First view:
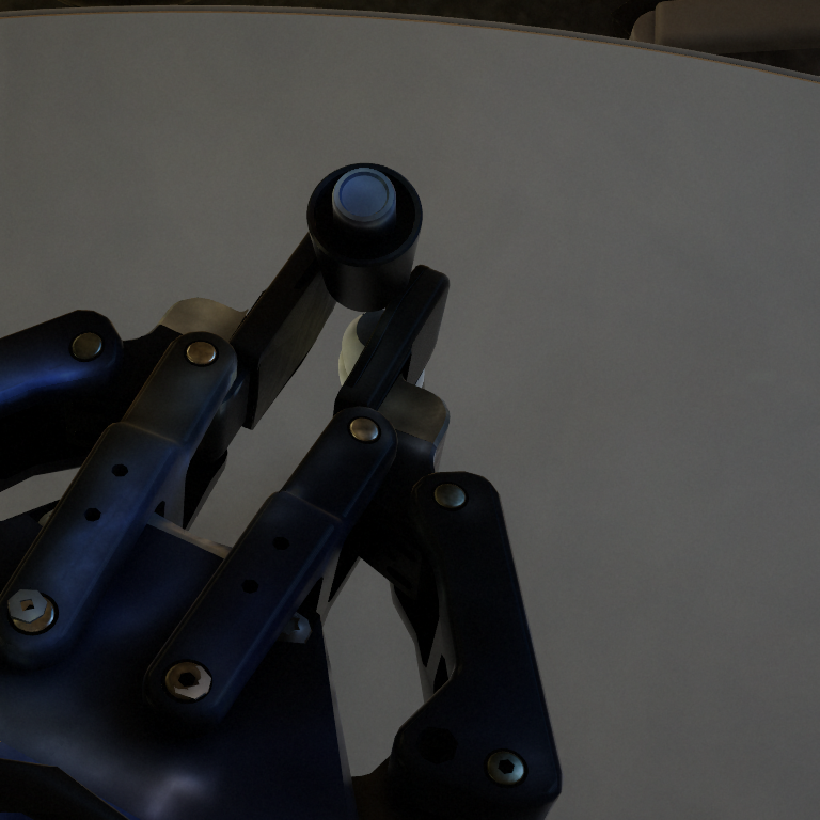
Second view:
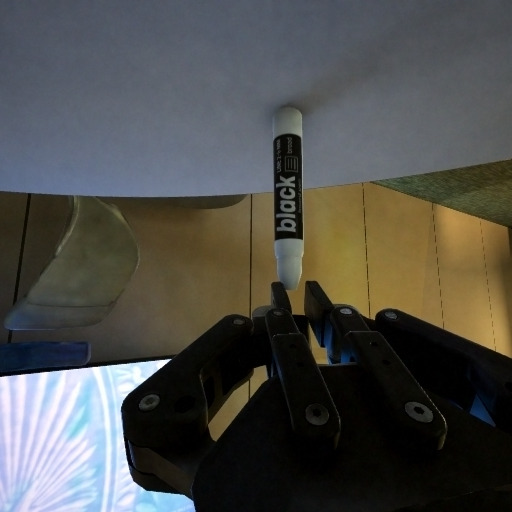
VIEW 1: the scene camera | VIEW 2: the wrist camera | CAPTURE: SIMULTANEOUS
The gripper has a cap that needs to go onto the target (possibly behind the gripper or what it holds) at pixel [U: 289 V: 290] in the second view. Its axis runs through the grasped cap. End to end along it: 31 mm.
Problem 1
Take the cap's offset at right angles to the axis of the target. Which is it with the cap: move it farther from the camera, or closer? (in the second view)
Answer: Move it closer to the camera, 4.9 mm.
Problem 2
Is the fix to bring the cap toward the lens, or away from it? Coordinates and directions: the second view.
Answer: Toward the lens, 4.9 mm.
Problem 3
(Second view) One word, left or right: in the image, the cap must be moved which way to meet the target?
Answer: left
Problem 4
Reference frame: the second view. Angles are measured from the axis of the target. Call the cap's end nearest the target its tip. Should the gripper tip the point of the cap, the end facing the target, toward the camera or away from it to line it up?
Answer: Away from it
